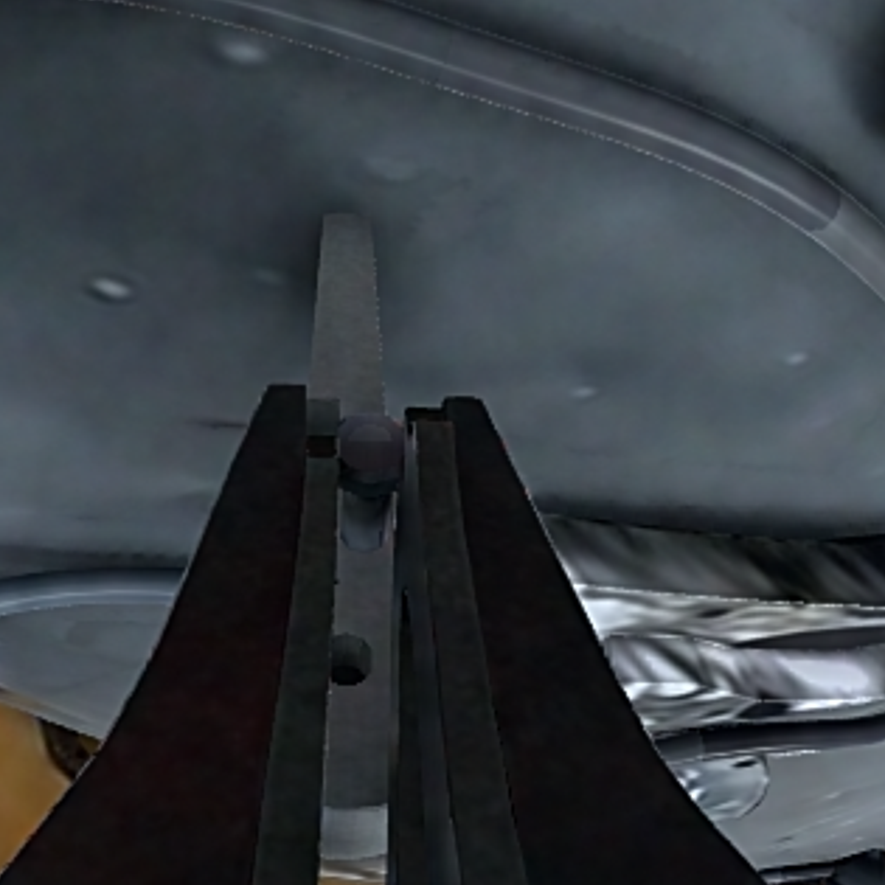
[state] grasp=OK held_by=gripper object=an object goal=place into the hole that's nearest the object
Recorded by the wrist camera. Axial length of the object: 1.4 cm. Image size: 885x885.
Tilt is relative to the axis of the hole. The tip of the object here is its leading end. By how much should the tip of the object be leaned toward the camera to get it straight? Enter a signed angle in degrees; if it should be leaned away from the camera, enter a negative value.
-3.4°

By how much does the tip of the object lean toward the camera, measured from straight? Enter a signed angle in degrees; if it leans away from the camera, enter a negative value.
3.4°

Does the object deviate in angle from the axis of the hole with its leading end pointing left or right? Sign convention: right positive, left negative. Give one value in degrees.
0.7
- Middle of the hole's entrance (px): (345, 659)
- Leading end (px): (363, 535)
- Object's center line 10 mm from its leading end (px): (368, 465)
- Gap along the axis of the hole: 26.0 mm
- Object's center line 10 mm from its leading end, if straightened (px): (369, 471)
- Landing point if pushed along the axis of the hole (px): (352, 658)
